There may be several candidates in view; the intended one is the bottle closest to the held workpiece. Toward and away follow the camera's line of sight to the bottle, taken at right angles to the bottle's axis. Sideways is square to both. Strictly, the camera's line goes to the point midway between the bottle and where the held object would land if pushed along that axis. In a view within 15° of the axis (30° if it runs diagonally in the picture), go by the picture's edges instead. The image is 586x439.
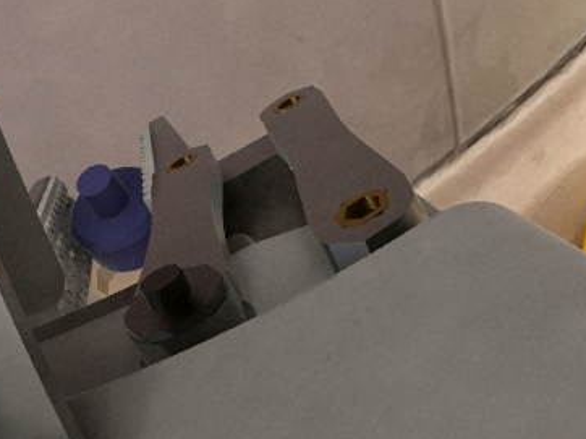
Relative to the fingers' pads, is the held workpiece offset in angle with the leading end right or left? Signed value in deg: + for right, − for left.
0.3
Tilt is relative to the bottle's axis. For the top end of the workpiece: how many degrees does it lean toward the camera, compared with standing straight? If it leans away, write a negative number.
+4.5°
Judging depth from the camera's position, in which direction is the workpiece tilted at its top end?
Toward the camera's position
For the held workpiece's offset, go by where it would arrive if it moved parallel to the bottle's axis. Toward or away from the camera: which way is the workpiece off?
Away from the camera
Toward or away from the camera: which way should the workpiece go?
Toward the camera
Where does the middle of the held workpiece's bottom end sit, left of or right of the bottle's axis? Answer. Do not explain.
right
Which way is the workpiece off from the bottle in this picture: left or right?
right
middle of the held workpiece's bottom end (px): [133, 229]
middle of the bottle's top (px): [124, 271]
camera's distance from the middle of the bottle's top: 16.2 cm
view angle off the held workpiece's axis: 41.2 degrees
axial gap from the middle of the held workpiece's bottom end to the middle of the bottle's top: 0.009 m
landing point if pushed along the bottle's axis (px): [146, 247]
